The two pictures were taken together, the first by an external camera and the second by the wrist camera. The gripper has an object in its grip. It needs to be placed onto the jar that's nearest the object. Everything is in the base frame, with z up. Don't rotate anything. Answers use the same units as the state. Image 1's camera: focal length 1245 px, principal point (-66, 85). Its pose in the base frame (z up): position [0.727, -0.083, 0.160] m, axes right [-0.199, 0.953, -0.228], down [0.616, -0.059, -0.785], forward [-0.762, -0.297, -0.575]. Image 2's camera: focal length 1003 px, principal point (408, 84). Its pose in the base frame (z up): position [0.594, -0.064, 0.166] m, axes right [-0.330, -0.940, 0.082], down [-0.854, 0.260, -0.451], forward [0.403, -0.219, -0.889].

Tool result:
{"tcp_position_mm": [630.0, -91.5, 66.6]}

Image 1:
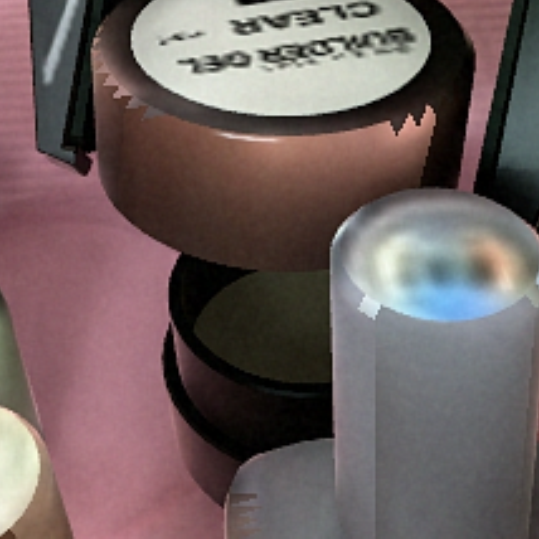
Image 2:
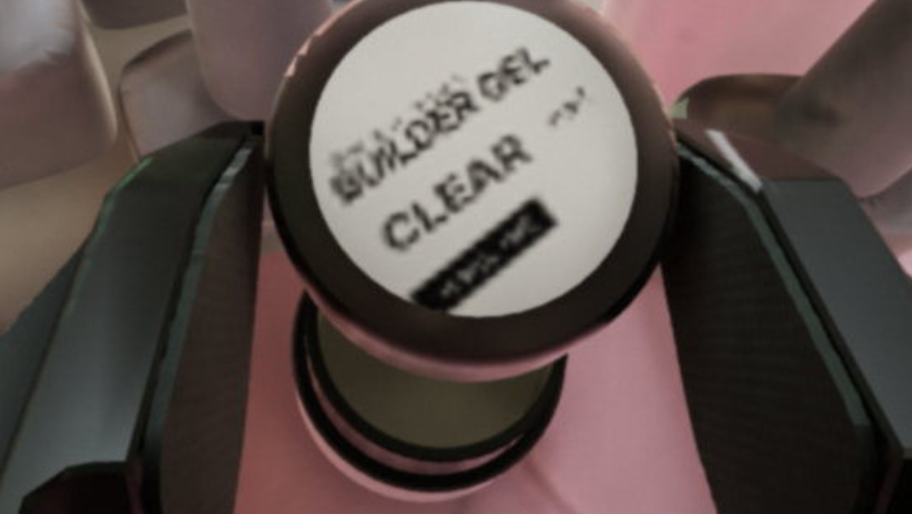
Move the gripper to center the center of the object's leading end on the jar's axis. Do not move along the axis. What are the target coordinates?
[623.7, -89.7, 66.6]
